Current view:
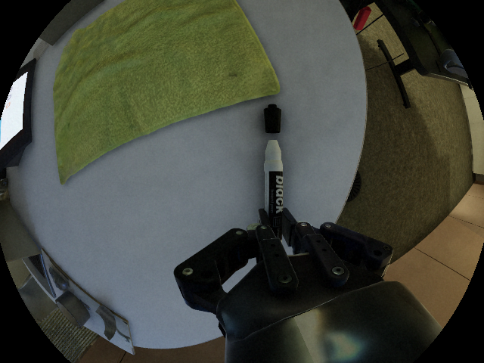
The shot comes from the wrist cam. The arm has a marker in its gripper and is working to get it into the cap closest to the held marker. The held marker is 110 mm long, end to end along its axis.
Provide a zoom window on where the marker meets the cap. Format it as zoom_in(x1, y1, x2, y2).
zoom_in(230, 110, 330, 210)
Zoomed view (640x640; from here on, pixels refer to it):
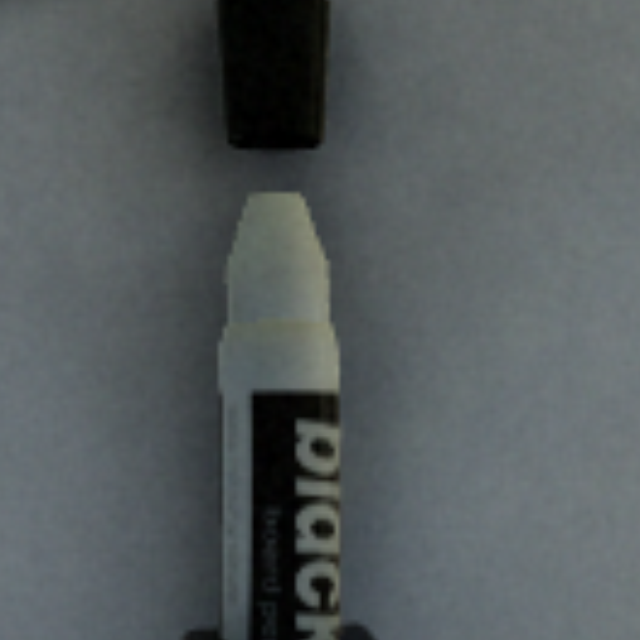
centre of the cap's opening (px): [274, 141]
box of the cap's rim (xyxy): [226, 133, 322, 149]
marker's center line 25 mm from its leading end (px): [279, 368]
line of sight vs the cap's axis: 80°
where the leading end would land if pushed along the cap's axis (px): [274, 132]
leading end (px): [274, 198]
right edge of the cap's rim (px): [322, 142]

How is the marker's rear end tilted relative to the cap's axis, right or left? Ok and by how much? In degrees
2° right

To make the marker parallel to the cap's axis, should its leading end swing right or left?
right
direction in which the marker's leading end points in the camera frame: [-0.01, -1.00, -0.02]

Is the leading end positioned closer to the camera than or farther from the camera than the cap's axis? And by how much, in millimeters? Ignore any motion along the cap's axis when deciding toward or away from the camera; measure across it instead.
Hard to tell from this view: probably between 21.0 mm closer and 3.0 mm closer. A closer look or another angle would help.
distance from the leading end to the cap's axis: 8.0 mm
